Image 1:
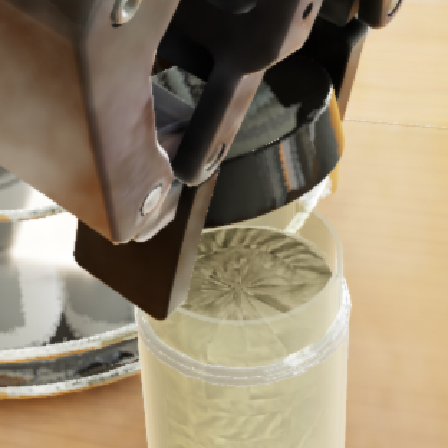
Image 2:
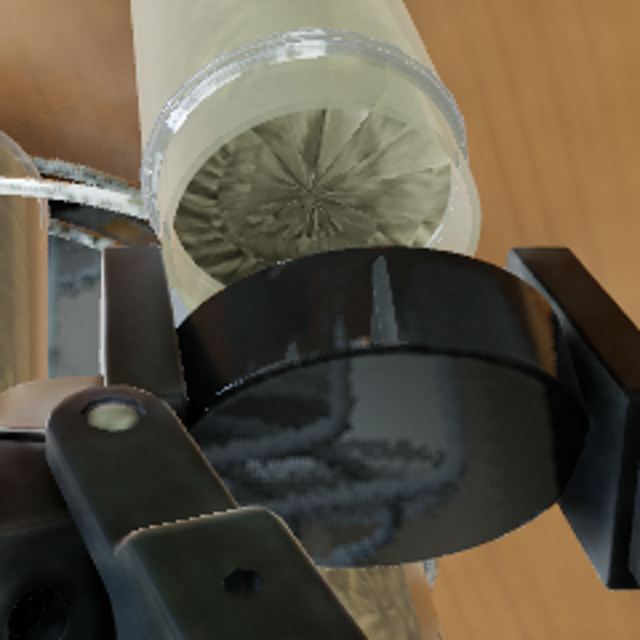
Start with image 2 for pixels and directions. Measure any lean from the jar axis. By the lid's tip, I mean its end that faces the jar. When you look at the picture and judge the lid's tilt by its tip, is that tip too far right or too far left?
The tip is too far right.
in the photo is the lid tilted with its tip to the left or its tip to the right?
right
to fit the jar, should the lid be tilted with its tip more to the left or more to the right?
left
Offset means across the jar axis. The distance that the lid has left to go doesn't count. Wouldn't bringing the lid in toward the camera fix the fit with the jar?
Yes
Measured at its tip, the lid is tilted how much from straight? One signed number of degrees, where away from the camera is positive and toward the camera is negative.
-14°
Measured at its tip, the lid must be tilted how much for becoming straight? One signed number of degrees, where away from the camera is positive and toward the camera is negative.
+14°
